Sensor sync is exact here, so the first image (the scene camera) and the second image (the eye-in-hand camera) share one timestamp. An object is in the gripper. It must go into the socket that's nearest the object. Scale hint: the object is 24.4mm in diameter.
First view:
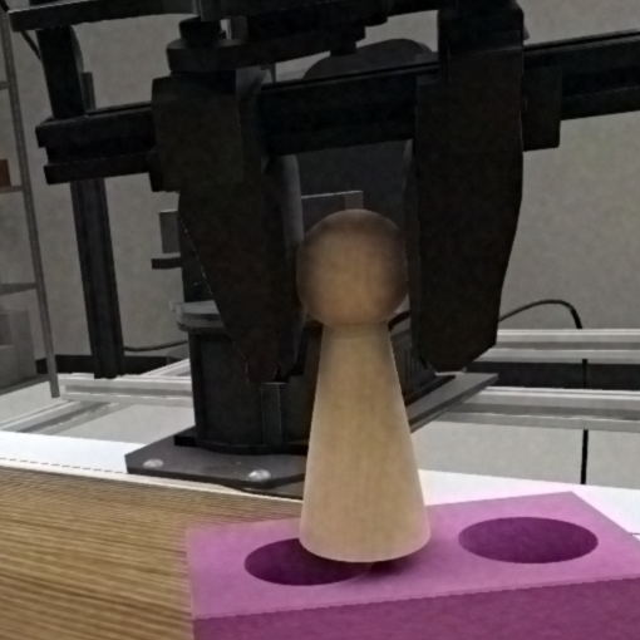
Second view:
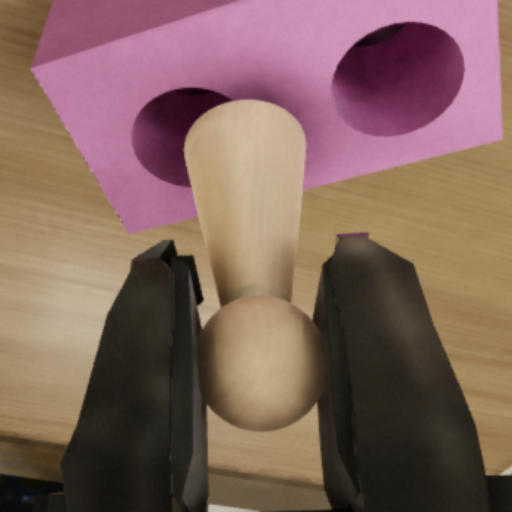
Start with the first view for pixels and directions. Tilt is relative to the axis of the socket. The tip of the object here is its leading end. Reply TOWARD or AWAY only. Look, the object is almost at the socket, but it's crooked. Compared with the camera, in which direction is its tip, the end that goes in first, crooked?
AWAY
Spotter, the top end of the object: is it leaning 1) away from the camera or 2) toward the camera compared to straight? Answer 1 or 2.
2
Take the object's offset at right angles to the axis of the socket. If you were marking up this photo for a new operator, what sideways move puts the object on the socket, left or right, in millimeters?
Left, 10.7 mm
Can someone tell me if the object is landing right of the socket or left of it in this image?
It's landing right of it.
